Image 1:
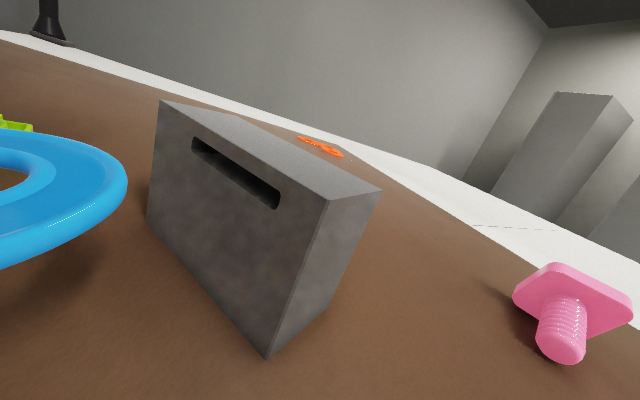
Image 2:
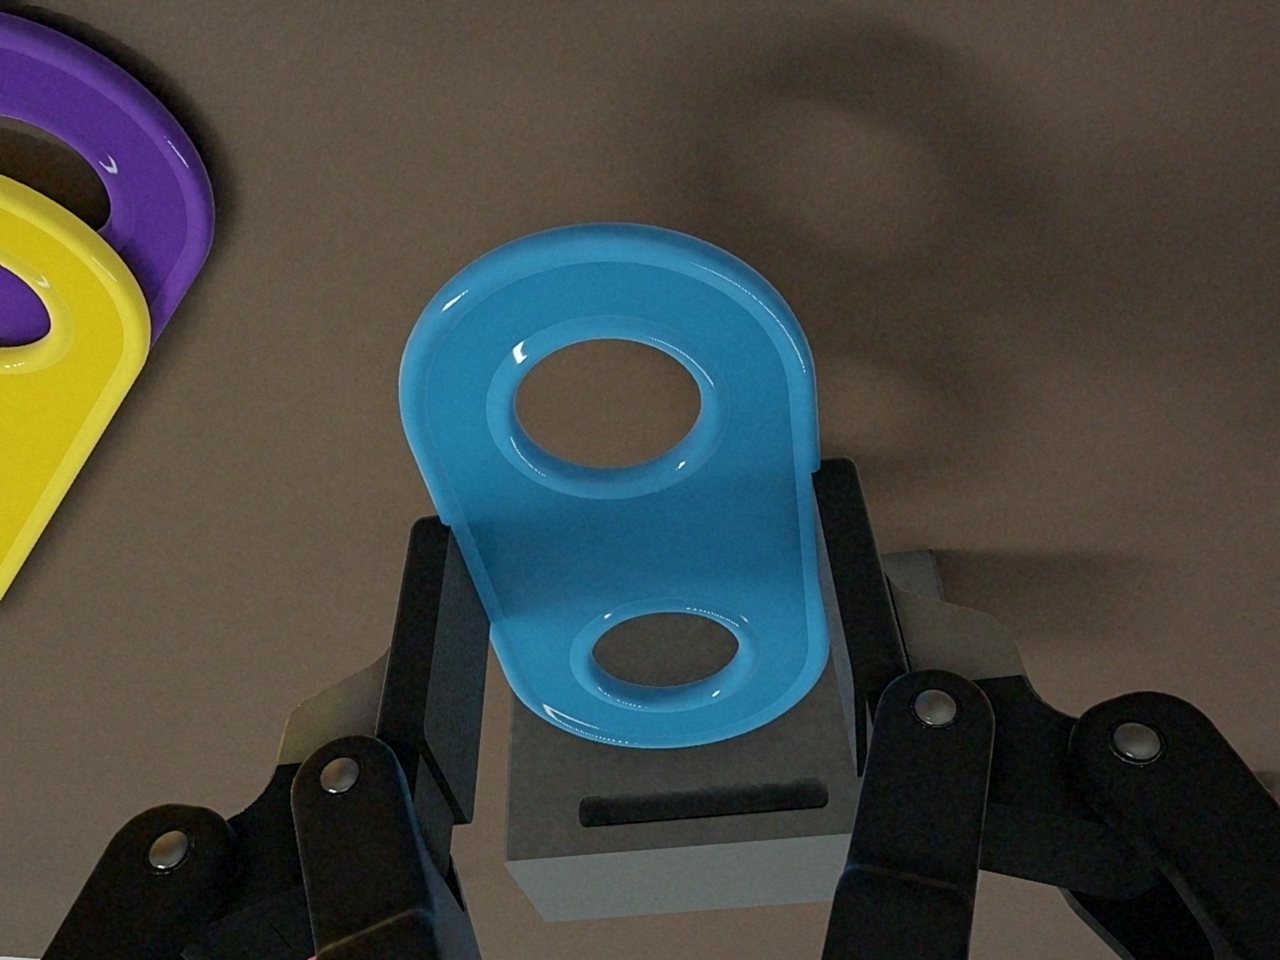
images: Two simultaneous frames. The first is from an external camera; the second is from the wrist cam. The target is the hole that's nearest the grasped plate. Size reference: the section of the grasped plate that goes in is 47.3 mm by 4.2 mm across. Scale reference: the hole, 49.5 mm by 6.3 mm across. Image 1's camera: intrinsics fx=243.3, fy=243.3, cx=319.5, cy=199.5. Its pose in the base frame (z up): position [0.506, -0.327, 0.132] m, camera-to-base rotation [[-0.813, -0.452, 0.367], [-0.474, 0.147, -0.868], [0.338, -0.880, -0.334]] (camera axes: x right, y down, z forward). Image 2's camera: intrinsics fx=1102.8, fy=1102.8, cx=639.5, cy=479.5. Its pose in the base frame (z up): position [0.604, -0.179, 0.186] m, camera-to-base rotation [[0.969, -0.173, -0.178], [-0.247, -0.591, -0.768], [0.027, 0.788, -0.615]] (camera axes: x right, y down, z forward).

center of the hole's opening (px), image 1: [229, 168]
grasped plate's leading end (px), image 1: [120, 166]
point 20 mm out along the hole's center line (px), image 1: [166, 168]
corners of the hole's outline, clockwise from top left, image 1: [193, 134], [282, 193], [276, 212], [190, 150]
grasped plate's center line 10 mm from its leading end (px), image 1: [61, 171]
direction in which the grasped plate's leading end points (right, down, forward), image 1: [0.58, -0.21, 0.78]
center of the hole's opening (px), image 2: [702, 802]
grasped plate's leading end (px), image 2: [686, 739]
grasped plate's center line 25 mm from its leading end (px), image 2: [666, 655]
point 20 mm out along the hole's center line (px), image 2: [690, 761]
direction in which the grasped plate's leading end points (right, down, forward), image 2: [0.16, 0.70, 0.70]
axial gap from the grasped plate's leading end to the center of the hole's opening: 30 mm
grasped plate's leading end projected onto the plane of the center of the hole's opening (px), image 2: [704, 803]
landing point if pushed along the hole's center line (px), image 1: [229, 167]

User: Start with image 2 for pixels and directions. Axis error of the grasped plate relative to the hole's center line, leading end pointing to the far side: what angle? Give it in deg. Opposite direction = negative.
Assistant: -7

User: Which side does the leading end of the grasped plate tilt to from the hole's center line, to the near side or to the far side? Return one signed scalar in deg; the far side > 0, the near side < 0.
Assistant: -7

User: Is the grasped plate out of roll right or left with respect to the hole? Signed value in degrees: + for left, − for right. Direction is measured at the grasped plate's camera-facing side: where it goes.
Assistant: -1

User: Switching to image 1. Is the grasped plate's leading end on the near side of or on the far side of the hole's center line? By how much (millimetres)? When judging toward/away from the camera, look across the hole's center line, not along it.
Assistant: 0 mm
